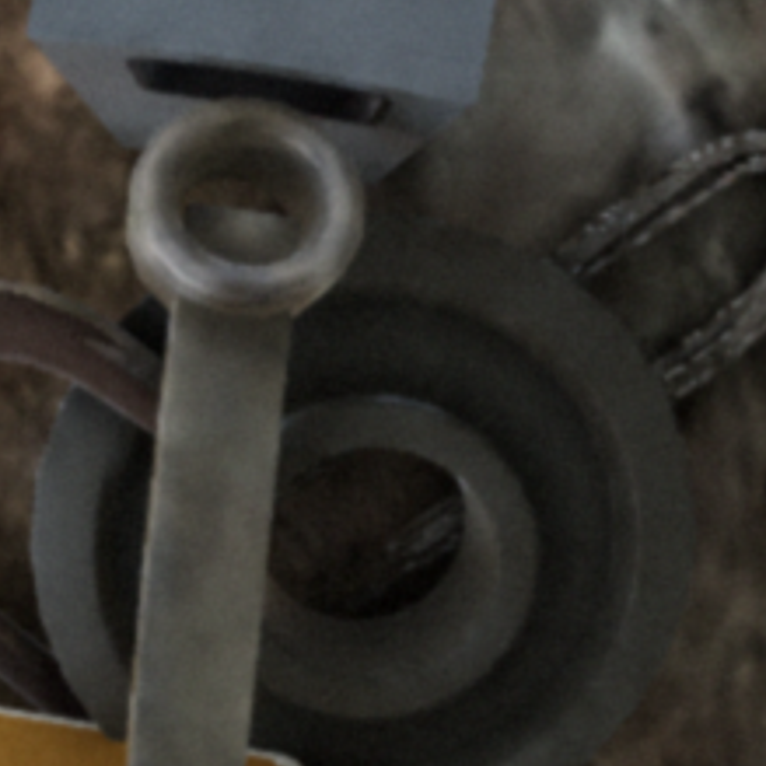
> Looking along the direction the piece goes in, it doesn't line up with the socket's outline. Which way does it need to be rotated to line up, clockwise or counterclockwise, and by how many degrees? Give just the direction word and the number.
counterclockwise 8
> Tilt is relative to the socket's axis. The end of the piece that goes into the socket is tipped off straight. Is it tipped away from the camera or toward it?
away
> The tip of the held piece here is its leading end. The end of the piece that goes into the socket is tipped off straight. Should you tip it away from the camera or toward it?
toward
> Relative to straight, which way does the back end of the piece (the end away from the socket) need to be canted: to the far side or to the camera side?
Far side
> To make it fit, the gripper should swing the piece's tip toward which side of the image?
Right
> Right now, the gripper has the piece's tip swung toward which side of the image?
Left
